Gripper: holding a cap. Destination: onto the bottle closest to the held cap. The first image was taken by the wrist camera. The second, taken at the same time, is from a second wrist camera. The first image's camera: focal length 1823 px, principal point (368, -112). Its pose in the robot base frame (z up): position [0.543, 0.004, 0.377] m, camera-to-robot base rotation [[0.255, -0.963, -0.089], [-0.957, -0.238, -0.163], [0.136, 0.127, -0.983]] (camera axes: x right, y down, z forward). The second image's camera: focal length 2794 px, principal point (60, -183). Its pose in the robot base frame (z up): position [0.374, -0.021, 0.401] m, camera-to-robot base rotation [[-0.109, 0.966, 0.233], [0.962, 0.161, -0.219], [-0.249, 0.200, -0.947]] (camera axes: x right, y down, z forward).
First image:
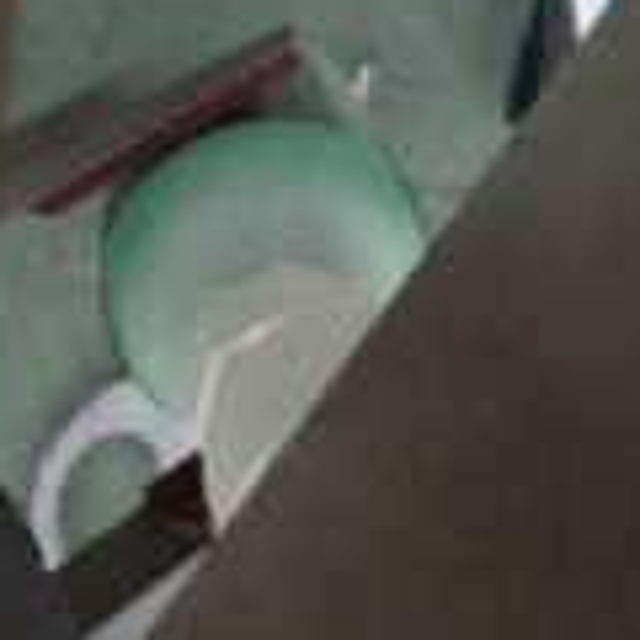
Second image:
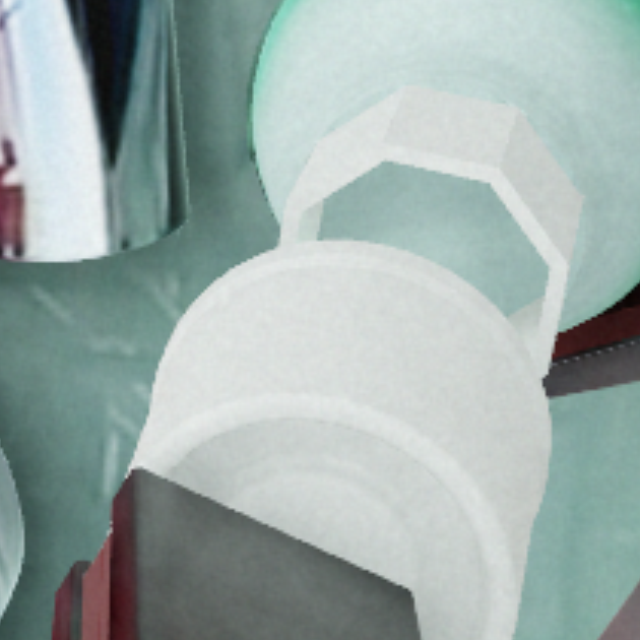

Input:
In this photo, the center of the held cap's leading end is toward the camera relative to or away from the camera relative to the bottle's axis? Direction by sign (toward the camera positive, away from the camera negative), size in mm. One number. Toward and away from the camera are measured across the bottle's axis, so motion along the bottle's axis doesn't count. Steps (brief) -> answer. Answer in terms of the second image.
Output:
The second image: leading end at (352, 415), bottle at (415, 287)
The first image: leading end at (349, 444), bottle at (302, 416)
Let g be the gap along the axis, d the offset away from the second image's camera, and s the offset to the right in the second image
s ≈ -1.2 mm
In the second image it looks 11.1 mm out along the axis: 0.38 g + 0.92 d + 0.01 s = 11.1
In the first image it looks 4.0 mm out along the axis: 0.41 g - 0.71 d - 0.57 s = 4.0
Solving: g = 16.9 mm, d = 5.1 mm
Answer: -5.1

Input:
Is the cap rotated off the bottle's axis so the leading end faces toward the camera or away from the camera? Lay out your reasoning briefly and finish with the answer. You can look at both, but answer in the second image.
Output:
Leading end at (352, 415)
20 mm back along its center line: (319, 543)
If it were straight, that would be at (311, 526)
The difference has a component of 12.2 px away from the camera
At about 12.5 px/mm, that's 12.2 / 12.5 = 1.0 mm
Its tail end leans asin(1.0 / 20) = 3° that way, so its leading end points toward the camera
Answer: Toward

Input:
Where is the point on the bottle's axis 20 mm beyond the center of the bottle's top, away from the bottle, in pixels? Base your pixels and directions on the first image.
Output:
(321, 495)

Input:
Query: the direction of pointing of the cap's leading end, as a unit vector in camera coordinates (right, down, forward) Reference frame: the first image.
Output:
[-0.12, -0.06, 0.99]

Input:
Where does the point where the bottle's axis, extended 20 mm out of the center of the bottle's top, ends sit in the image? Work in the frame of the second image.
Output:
(382, 380)

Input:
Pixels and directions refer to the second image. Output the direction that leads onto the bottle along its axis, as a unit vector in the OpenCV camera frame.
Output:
[0.25, -0.20, 0.95]

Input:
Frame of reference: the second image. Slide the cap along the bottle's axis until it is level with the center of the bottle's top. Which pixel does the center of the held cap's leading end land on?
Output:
(382, 334)

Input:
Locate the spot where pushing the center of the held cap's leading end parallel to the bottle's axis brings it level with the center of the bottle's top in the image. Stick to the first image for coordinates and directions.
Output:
(330, 381)

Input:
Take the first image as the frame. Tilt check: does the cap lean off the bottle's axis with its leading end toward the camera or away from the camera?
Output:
Away

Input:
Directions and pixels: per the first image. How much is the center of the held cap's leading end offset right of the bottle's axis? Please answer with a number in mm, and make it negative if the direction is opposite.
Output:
4.2

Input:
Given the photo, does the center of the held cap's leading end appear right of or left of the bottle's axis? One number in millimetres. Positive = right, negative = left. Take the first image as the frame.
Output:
4.2
